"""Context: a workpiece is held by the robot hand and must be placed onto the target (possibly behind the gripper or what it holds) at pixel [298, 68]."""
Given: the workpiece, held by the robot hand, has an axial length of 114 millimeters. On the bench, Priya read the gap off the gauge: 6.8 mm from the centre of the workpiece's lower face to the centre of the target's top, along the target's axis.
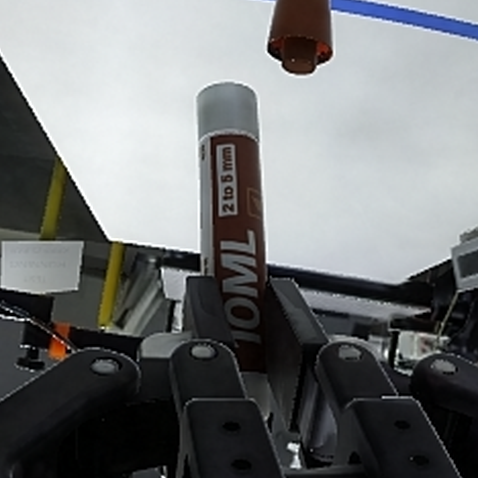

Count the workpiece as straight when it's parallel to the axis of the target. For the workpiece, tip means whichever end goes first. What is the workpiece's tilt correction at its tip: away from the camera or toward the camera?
The tip needs 10° toward the camera.

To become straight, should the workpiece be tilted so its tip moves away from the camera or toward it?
It should be tilted so its tip moves toward the camera.

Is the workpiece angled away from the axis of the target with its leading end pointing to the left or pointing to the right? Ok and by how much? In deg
9° left

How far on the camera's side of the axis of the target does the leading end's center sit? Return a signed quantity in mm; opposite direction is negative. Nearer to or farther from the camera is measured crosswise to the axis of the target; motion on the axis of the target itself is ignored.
-12

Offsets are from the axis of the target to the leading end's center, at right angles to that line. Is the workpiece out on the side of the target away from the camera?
Yes

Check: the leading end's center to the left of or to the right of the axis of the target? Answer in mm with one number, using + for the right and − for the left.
-20

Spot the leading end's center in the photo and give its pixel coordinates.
(226, 98)

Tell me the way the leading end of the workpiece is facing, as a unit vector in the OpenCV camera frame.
[0.03, -0.95, 0.32]

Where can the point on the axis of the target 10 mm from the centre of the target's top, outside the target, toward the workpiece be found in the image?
(295, 100)

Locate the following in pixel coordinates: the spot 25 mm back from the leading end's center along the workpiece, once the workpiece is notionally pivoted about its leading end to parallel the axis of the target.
(215, 179)

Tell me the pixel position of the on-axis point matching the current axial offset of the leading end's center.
(296, 90)

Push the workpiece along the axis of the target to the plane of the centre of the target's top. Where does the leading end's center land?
(229, 77)
